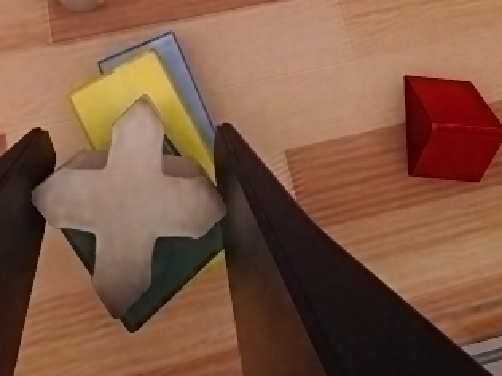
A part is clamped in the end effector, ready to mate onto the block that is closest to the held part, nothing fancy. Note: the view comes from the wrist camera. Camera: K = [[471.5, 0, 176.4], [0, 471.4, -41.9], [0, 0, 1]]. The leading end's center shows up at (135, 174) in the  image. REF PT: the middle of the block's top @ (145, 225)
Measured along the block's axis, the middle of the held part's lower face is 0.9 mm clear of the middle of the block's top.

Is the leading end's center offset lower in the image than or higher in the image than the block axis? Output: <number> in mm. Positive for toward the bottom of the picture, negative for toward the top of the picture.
-10.2
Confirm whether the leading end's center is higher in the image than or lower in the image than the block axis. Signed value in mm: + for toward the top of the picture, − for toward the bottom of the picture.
10.2
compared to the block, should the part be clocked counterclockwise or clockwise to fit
clockwise
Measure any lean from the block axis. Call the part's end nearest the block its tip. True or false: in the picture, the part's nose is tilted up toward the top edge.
True
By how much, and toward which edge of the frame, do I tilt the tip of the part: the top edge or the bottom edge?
1.5° toward the bottom edge
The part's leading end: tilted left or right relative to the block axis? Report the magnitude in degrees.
Right, 0.5 degrees
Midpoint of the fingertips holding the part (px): (128, 138)
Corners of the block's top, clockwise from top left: (48, 215), (158, 123), (241, 235), (130, 339)
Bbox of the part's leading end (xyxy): [55, 91, 215, 263]
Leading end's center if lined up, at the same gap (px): (145, 226)
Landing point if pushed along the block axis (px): (135, 173)
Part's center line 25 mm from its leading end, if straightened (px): (130, 197)
